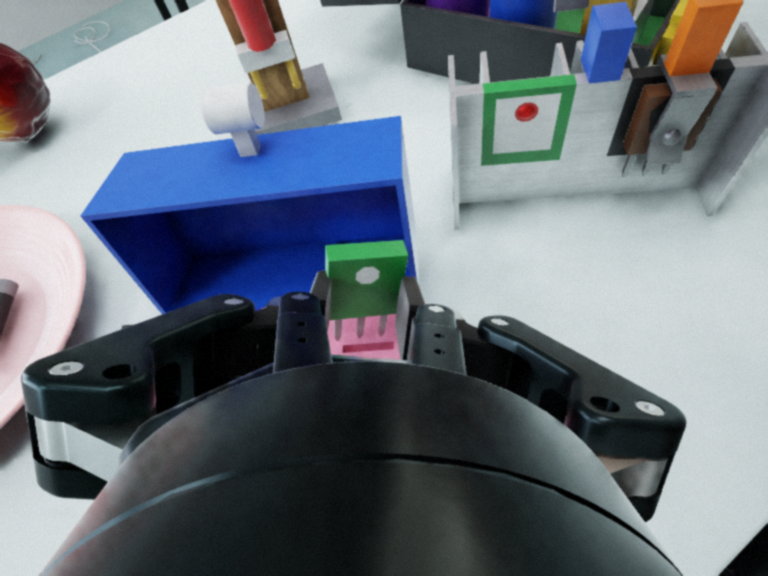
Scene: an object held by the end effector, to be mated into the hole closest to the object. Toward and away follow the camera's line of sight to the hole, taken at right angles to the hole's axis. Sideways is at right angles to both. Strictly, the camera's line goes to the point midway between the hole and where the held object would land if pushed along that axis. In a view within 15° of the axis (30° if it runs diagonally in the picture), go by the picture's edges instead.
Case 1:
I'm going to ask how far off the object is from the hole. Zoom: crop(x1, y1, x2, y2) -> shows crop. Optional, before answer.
crop(240, 180, 420, 360)
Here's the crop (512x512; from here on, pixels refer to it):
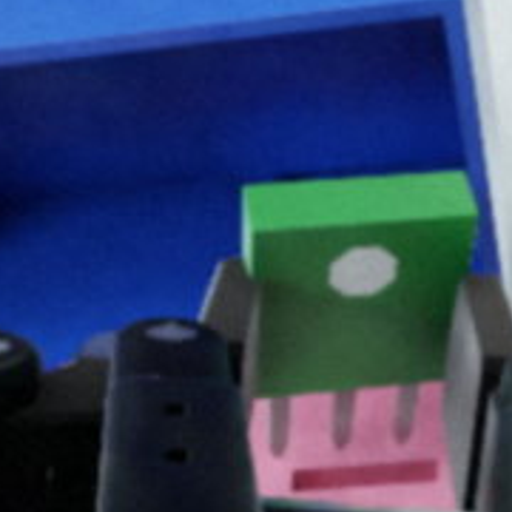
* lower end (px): (339, 448)
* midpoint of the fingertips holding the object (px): (355, 330)
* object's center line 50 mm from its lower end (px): (359, 221)
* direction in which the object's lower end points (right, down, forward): [-0.09, 0.68, 0.72]
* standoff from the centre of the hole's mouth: 11.0 mm
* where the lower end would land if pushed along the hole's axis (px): (352, 477)

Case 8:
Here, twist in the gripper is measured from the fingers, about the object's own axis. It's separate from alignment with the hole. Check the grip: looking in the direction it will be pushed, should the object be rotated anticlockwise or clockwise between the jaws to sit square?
It should be rotated clockwise between the jaws.

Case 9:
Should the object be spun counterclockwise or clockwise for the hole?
Clockwise

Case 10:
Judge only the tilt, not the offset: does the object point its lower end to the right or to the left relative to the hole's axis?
left
